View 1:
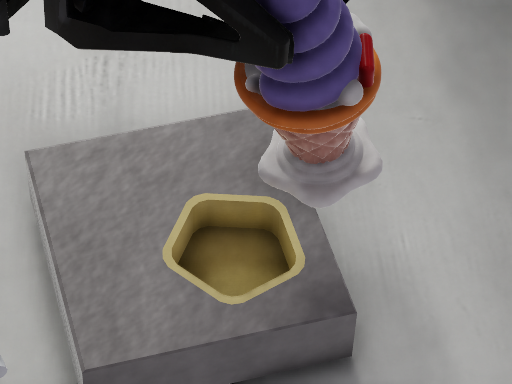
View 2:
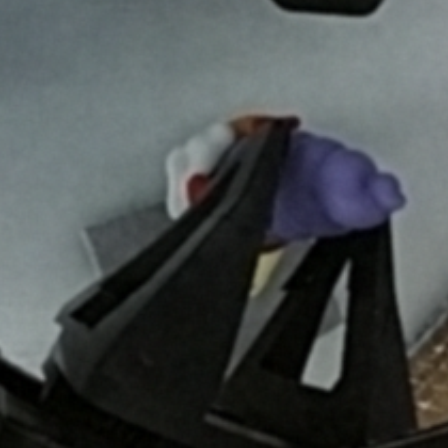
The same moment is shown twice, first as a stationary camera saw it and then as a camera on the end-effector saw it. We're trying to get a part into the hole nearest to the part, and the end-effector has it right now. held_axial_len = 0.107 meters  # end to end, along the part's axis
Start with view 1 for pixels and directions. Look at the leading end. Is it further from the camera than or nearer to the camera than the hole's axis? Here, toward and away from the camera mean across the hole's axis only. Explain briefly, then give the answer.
View 1: leading end at (320, 160), hole at (234, 244)
View 2: leading end at (211, 182), hole at (234, 247)
Let g be the gap along the axis, d the offset away from view 1's camera, and s the offset to the right in view 1
s ≈ 28.2 mm
In view 1 it looks 29.4 mm out along the axis: 0.62 g + 0.78 d - 0.03 s = 29.4
In view 2 it looks -8.5 mm out along the axis: 0.34 g - 0.94 d - 0.06 s = -8.5
Solving: g = 27.3 mm, d = 17.1 mm
Answer: further

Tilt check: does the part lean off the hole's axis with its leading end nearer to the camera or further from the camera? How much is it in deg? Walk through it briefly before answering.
Leading end at (320, 160)
50 mm back along its center line: (308, 56)
If it were straight, that would be at (329, 56)
The difference has a component of 0.1 px nearer to the camera
At about 2.22 px/mm, that's 0.1 / 2.22 = 0.0 mm
Its back end leans asin(0.0 / 50) = 0° that way
Answer: 0 degrees

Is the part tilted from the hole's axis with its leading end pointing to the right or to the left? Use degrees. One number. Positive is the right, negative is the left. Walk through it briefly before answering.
Leading end at (320, 160)
50 mm back along its center line: (308, 56)
If it were straight, that would be at (329, 56)
The difference has a component of 20.9 px to the left
At about 3.13 px/mm, that's 20.9 / 3.13 = 6.7 mm
Its back end leans asin(6.7 / 50) = 8° that way, so its leading end points to the right
Answer: +8

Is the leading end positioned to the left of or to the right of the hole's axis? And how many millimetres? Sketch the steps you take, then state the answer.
Leading end at (320, 160), hole at (234, 244)
Gap along the axis ≈ 27.1 mm
Pushed straight in, it lands at (316, 210)
Its miss has a component of 80.1 px to the right
Scale that way ≈ 2.84 px/mm
Offset = 80.1 / 2.84 = 28.2 mm
Answer: 28.2 mm right
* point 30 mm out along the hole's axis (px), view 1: (235, 188)
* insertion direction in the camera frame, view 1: [-0.03, 0.65, 0.76]
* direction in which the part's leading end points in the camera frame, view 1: [0.11, 0.65, 0.76]
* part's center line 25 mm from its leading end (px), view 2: (232, 183)
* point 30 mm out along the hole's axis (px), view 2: (258, 246)
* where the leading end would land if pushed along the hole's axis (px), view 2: (194, 190)

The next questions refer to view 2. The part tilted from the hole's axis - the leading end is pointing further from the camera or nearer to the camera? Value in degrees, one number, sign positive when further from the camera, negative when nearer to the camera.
+1

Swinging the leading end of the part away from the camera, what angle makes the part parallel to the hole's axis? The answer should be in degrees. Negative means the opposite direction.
-1
